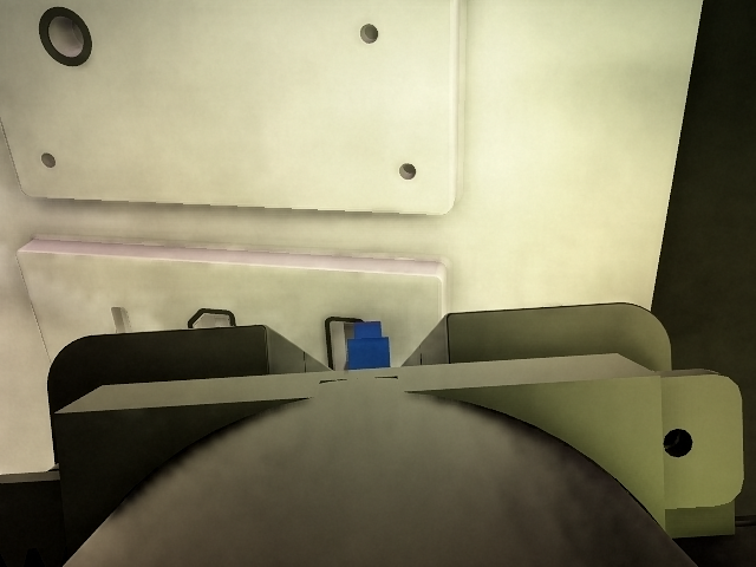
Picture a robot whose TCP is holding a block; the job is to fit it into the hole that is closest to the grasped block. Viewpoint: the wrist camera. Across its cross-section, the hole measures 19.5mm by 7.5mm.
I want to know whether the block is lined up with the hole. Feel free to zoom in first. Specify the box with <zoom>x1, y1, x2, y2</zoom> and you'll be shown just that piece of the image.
<zoom>300, 270, 480, 450</zoom>
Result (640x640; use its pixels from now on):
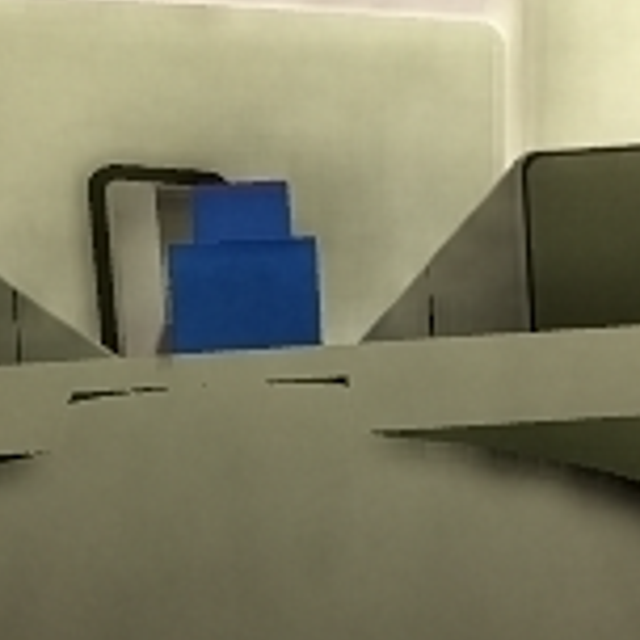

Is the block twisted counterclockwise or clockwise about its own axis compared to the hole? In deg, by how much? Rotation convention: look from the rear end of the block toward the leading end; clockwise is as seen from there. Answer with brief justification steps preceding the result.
Across its leading end, its midline runs from x=200, y=293 to x=293, y=288
Matched to the hole, that would run from x=200, y=293 to x=293, y=288
So it's rolled about 0°
=> 0°

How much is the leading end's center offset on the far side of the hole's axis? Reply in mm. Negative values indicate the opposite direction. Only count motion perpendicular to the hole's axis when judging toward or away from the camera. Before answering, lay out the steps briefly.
Leading end at x=246, y=291, hole at x=170, y=302
Gap along the axis ≈ 4.7 mm
Pushed straight in, it lands at x=260, y=254
Its miss has a component of 78.0 px to the near side
Scale that way ≈ 11.08 px/mm
Offset = 78.0 / 11.08 = 7.0 mm
=> -7.0

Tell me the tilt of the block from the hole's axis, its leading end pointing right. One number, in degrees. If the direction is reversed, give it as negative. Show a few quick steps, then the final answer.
Leading end at x=246, y=291
10 mm back along its center line: x=250, y=374
If it were straight, that would be at x=215, y=374
The difference has a component of 32.8 px right
At about 14.95 px/mm, that's 32.8 / 14.95 = 2.2 mm
Its rear end leans asin(2.2 / 10) = 13° that way, so its leading end points left
=> -13

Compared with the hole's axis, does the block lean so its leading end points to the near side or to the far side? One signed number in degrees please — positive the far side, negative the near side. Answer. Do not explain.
5

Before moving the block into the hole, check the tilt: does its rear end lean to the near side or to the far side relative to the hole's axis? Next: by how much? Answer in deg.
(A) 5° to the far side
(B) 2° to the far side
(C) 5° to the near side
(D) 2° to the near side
C

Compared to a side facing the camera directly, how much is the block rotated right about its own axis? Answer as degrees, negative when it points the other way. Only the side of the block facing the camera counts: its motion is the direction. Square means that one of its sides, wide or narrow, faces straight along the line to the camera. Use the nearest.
-1

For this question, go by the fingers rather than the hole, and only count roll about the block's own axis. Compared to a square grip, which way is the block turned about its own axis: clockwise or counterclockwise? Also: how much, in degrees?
1° clockwise
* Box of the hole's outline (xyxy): [111, 185, 227, 413]
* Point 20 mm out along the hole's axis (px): x=99, y=471
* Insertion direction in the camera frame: [0.20, -0.48, 0.85]
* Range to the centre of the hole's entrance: 18.6 cm
